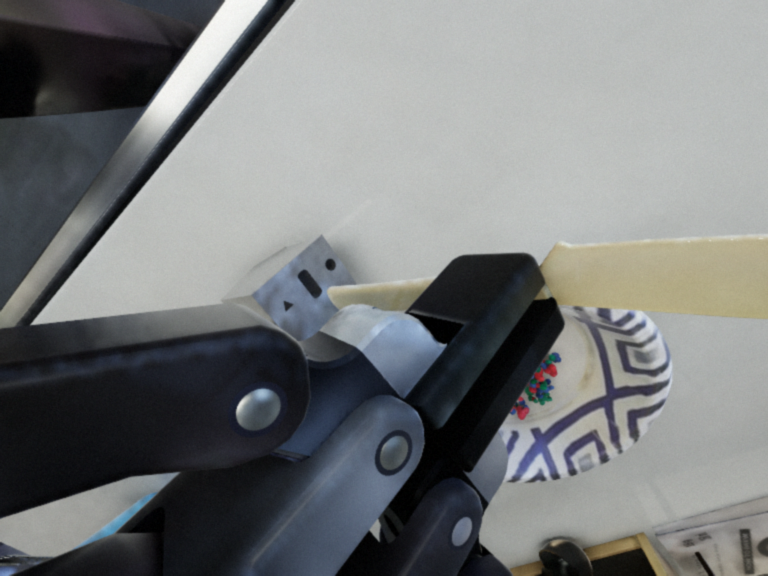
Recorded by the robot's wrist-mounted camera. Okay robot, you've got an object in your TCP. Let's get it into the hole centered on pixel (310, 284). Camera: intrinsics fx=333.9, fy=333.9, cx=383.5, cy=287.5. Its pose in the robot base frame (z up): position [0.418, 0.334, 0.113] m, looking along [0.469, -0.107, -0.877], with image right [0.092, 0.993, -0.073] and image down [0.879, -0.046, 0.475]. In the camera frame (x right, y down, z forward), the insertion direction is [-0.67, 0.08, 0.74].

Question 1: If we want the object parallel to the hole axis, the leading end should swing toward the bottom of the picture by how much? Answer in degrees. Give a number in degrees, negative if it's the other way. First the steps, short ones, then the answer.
Leading end at (333, 300)
50 mm back along its center line: (430, 296)
If it were straight, that would be at (431, 291)
The difference has a component of 4.5 px toward the bottom of the picture
At about 3.54 px/mm, that's 4.5 / 3.54 = 1.3 mm
Its back end leans asin(1.3 / 50) = 1° that way, so its leading end points toward the top of the picture
Answer: +1
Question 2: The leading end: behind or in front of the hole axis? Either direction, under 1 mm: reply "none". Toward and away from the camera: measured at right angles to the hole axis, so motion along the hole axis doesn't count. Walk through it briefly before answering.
Leading end at (333, 300), hole at (310, 284)
Gap along the axis ≈ 25.7 mm
Pushed straight in, it lands at (302, 303)
Its miss has a component of 10.7 px toward the viewer
Scale that way ≈ 1.97 px/mm
Offset = 10.7 / 1.97 = 5.4 mm
Answer: in front
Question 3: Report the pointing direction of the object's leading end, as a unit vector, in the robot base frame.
[0.34, -0.74, -0.59]
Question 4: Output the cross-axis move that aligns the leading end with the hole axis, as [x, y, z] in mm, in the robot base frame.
[-5.7, 2.9, -7.4]
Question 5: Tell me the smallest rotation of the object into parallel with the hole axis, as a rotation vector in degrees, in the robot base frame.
[-1, -1, 1]
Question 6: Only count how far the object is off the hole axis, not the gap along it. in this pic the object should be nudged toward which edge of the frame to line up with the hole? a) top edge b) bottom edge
a
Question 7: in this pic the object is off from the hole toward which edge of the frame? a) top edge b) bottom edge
b
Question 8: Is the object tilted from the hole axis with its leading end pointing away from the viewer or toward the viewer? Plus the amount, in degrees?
1° away
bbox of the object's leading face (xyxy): [325, 289, 341, 310]
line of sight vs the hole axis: 30°
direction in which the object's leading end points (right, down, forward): [-0.66, 0.05, 0.75]
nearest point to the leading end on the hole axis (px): (342, 278)
